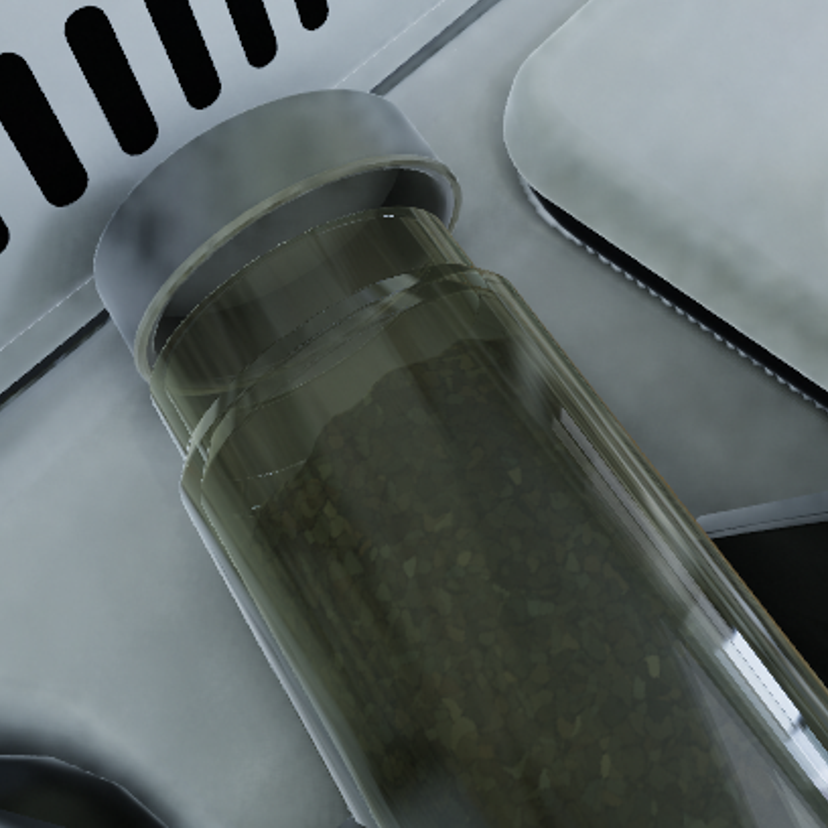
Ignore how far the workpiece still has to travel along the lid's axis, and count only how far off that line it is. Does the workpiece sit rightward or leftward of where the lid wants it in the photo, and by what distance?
Leftward, 3 mm
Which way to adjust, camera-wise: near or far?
Far.
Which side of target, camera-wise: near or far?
Near.
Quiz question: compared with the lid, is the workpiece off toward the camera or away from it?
Toward it
